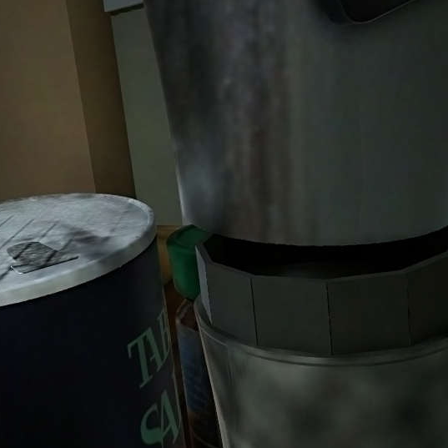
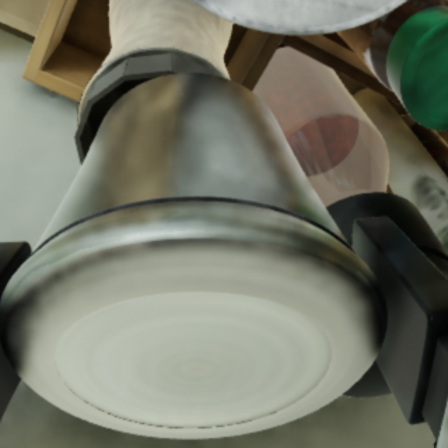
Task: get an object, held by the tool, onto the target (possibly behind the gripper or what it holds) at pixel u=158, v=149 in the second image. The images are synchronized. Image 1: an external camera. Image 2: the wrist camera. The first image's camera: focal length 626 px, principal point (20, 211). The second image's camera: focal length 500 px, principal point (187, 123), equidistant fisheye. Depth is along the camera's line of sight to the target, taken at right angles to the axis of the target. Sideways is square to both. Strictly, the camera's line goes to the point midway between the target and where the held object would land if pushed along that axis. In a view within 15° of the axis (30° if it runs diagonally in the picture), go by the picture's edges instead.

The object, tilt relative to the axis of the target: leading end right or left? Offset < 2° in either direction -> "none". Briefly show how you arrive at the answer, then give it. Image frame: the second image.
Leading end at (189, 157)
50 mm back along its center line: (192, 320)
If it were straight, that would be at (191, 308)
The difference has a component of 2.0 px right
At about 5.73 px/mm, that's 2.0 / 5.73 = 0.3 mm
Its back end leans asin(0.3 / 50) = 0° that way
Final answer: none
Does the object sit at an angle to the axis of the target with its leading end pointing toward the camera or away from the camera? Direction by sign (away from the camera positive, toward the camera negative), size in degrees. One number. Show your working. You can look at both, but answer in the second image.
Leading end at (189, 157)
50 mm back along its center line: (192, 320)
If it were straight, that would be at (191, 308)
The difference has a component of 13.0 px away from the camera
At about 3.64 px/mm, that's 13.0 / 3.64 = 3.6 mm
Its back end leans asin(3.6 / 50) = 4° that way, so its leading end points toward the camera
Final answer: -4
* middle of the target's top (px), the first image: (318, 237)
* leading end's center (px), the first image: (309, 208)
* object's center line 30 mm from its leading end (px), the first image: (309, 49)
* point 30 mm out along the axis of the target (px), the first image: (305, 73)
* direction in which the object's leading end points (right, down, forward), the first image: [0.11, 0.96, 0.24]
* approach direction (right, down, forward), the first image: [0.18, 0.96, 0.23]
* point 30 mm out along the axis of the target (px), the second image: (151, 222)
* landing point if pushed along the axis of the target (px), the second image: (189, 150)
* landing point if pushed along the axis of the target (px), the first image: (310, 224)
